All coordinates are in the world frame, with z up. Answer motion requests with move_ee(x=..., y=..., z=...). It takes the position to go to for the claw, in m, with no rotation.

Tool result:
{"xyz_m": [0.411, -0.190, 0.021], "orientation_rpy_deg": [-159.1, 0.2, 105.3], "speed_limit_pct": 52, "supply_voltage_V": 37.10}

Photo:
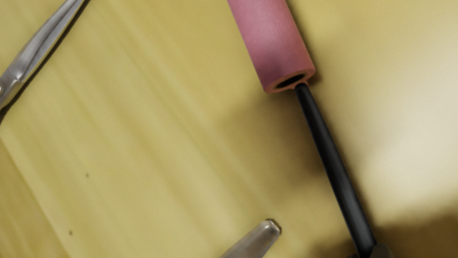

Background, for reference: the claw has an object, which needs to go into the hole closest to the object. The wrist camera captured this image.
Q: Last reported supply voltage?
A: 37.10 V
